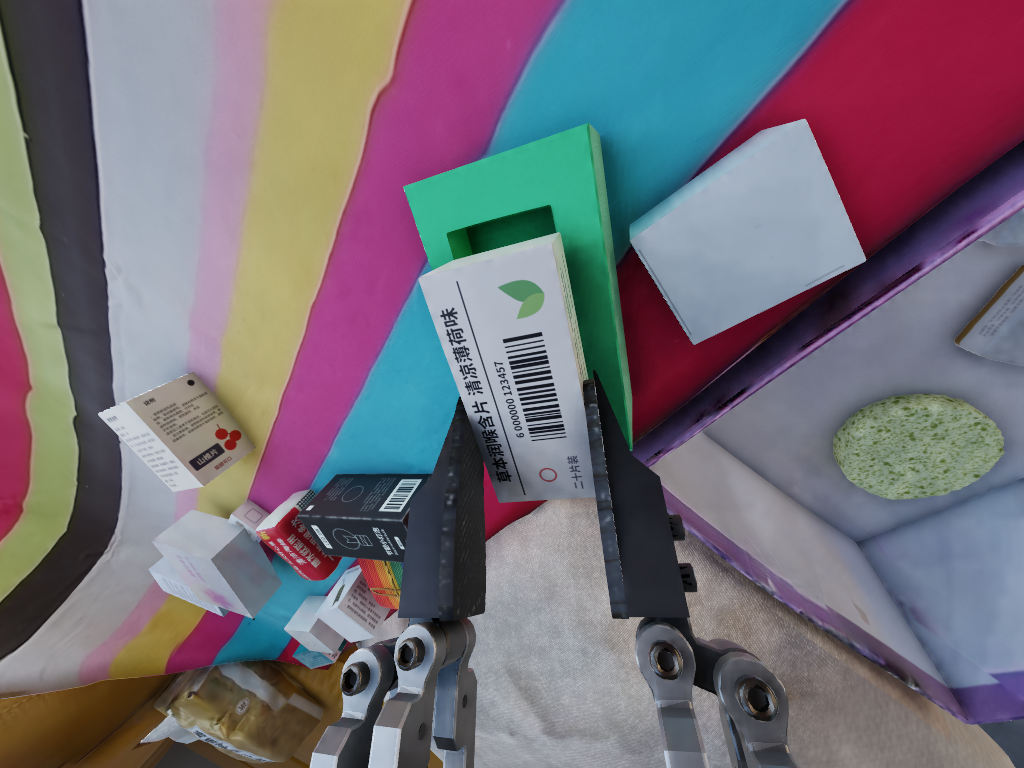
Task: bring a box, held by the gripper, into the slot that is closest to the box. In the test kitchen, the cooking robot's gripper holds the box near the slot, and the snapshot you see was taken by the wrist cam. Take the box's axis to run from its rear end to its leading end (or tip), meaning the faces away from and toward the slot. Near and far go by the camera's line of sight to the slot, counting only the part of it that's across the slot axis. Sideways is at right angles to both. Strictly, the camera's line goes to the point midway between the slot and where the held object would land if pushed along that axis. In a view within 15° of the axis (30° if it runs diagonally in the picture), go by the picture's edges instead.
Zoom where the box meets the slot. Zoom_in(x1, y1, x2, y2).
zoom_in(300, 120, 770, 590)
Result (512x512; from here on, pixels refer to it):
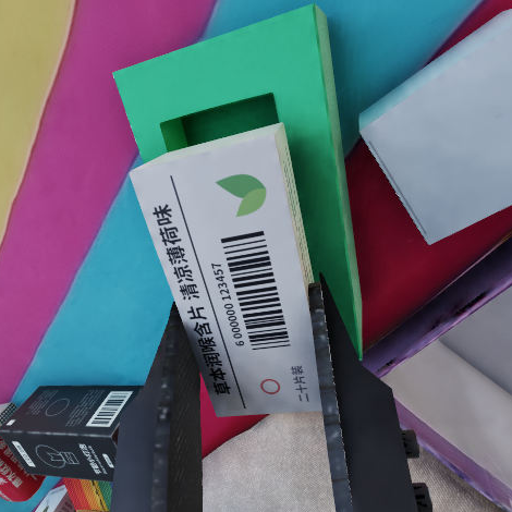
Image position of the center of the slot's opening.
(244, 234)
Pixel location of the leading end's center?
(254, 261)
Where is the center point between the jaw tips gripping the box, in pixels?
(249, 286)
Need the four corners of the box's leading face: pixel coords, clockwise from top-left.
(165, 152), (283, 121), (328, 353), (232, 362)
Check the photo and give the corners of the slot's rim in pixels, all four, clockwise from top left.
(157, 122), (273, 90), (318, 328), (224, 333)
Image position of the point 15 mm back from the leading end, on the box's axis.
(246, 284)
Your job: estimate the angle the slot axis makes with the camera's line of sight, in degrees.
27
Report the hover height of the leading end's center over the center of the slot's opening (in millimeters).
6
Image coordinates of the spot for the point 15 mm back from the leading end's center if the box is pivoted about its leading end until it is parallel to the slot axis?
(241, 286)
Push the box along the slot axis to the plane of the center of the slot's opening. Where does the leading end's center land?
(258, 252)
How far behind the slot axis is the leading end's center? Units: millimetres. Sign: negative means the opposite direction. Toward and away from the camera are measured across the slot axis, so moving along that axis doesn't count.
3
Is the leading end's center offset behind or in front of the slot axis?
Behind
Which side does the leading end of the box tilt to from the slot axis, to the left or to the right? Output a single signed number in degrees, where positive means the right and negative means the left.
-3
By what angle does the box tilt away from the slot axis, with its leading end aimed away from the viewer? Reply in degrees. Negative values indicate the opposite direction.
5
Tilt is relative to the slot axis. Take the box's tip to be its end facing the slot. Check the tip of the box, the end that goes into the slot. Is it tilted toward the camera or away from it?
Away from it
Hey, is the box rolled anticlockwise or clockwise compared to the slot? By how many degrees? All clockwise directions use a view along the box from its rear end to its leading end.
1° anticlockwise
